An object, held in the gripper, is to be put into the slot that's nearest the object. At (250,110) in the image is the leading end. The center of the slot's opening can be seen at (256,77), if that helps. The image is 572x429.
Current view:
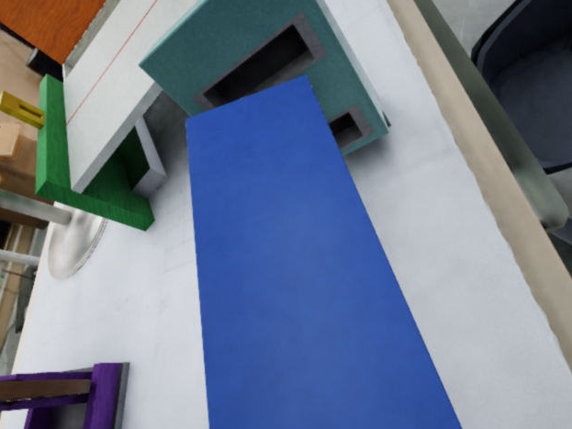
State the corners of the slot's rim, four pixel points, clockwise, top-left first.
(202,94), (292,23), (314,58), (226,119)
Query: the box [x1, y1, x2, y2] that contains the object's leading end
[184, 73, 312, 143]
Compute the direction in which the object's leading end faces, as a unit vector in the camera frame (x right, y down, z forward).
[-0.21, -0.81, 0.55]
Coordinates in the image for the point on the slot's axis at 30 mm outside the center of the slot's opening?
(250,111)
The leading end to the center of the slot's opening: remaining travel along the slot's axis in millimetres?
28.7 mm
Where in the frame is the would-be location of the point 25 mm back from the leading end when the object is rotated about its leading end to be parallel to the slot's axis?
(244,148)
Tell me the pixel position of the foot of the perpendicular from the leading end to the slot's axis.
(250,110)
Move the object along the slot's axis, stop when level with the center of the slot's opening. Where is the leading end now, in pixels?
(256,77)
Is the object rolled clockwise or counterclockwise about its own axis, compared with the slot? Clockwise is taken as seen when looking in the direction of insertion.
clockwise
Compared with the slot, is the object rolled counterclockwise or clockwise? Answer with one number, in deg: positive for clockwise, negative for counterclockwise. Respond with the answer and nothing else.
21
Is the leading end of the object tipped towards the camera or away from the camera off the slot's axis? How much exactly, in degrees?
5° towards
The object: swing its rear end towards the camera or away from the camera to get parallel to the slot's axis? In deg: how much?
5° towards
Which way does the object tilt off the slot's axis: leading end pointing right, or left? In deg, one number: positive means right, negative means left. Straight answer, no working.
-15
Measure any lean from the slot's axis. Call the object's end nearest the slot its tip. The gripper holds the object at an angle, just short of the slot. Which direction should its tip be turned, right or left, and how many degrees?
Right, 15 degrees
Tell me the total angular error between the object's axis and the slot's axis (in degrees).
16
